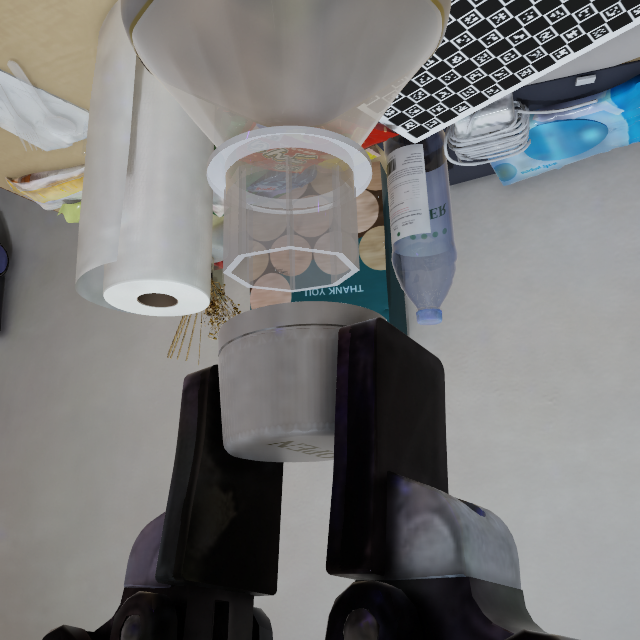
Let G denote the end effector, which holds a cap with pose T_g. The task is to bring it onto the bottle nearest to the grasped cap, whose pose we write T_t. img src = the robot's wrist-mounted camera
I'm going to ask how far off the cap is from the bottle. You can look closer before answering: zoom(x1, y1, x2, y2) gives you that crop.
zoom(70, 140, 440, 510)
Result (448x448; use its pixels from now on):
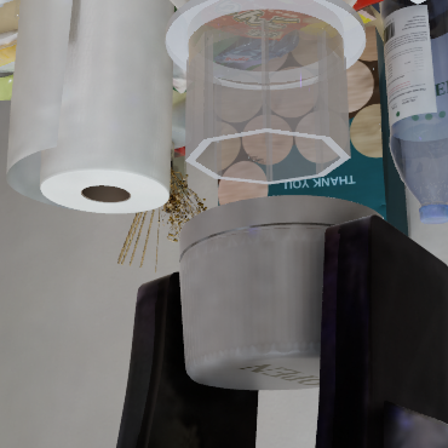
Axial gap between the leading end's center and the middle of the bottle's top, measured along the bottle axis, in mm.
12.8 mm
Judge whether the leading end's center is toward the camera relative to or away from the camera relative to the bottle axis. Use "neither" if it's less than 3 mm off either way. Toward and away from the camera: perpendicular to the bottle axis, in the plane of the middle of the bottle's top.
neither
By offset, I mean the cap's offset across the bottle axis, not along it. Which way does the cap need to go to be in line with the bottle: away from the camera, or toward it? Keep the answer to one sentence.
It needs to go away from the camera.
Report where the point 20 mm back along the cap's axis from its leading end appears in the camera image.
[289, 367]
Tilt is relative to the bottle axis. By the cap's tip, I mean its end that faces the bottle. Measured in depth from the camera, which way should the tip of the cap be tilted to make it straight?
Toward the camera
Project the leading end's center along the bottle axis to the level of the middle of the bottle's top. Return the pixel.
[281, 153]
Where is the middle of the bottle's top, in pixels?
[268, 158]
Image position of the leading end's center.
[283, 233]
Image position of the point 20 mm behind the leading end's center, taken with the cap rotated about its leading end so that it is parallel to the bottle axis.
[286, 368]
